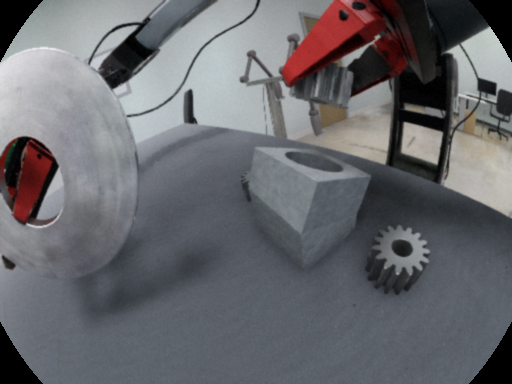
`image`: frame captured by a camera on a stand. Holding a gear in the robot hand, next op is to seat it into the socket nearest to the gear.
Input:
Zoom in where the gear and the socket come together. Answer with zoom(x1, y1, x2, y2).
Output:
zoom(220, 40, 380, 200)
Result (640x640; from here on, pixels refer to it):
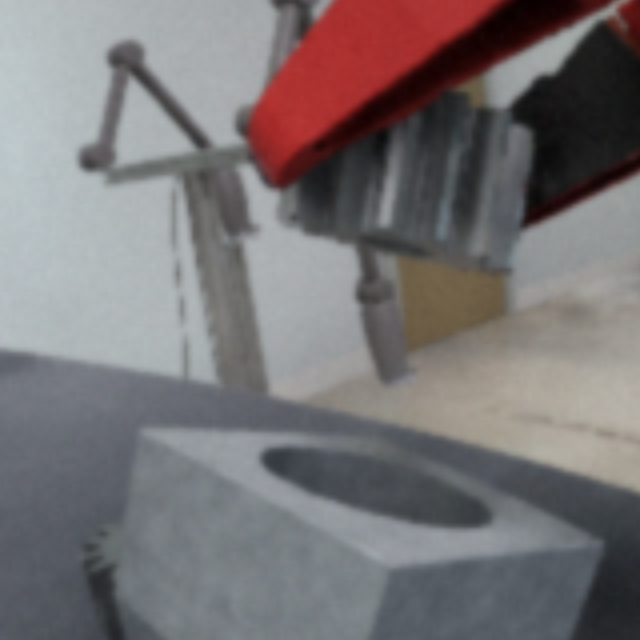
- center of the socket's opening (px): (377, 482)
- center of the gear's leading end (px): (394, 246)
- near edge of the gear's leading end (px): (393, 232)
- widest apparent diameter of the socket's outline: 242 px
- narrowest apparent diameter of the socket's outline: 54 px
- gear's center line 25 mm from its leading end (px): (416, 114)
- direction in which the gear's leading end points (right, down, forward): [-0.15, 0.90, 0.40]
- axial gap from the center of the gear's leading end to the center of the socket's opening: 41.7 mm
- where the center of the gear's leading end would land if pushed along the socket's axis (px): (346, 468)
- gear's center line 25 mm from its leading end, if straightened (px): (418, 114)
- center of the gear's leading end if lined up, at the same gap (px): (429, 252)
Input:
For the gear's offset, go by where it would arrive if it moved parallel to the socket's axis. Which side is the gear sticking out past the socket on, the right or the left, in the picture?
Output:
left
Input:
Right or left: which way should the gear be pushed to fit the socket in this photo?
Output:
It should be pushed to the right.
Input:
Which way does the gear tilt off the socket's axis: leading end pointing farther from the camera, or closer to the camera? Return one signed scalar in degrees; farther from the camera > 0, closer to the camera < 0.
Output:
-1
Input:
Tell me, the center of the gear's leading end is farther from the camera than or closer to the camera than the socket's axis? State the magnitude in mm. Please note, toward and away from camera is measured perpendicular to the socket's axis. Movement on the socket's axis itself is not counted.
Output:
Can't tell exactly from this view: somewhere between 5.0 mm closer and 9.0 mm farther. I'd look again from closer, or from another side.
